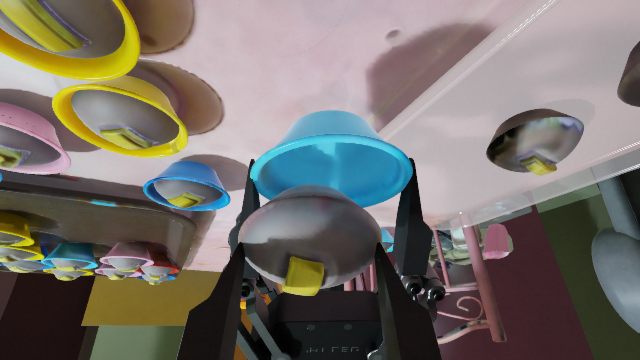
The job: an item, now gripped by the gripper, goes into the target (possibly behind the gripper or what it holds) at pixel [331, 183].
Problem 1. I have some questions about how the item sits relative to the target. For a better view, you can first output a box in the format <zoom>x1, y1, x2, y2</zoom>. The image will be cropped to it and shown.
<zoom>140, 40, 420, 320</zoom>
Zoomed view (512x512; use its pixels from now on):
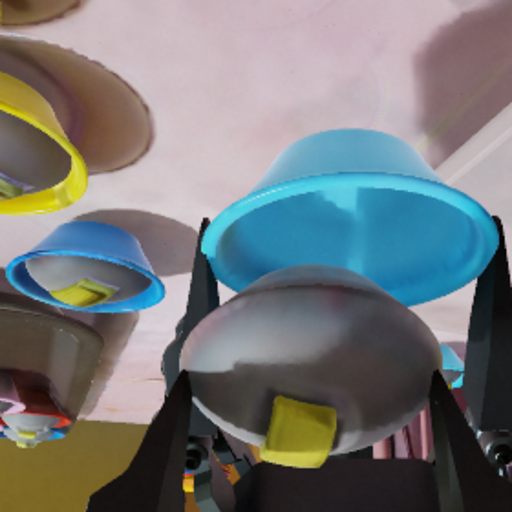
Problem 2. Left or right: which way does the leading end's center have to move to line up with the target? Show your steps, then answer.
Leading end at (314, 317), target at (350, 262)
Gap along the axis ≈ 12.6 mm
Pushed straight in, it lands at (314, 274)
Its miss has a component of 36.8 px left
Scale that way ≈ 3.73 px/mm
Offset = 36.8 / 3.73 = 9.9 mm
Final answer: Right
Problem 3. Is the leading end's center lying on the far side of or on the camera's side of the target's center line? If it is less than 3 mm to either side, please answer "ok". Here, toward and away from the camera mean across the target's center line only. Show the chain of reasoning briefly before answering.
Leading end at (314, 317), target at (350, 262)
Gap along the axis ≈ 12.6 mm
Pushed straight in, it lands at (314, 274)
Its miss has a component of 11.7 px away from the camera
Scale that way ≈ 1.61 px/mm
Offset = 11.7 / 1.61 = 7.3 mm
Final answer: Far side
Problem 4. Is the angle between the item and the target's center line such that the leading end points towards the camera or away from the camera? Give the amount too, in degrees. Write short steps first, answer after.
If it were straight, the item would be seen about 69° from end-on
It's seen about 49° from end-on
Its back end leans 69 - 49 = 20° towards the camera, so its leading end points away from the camera
Final answer: 20 deg away
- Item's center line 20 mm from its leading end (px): (313, 381)
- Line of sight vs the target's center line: 64 deg
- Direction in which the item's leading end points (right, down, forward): [-0.01, -0.69, 0.73]
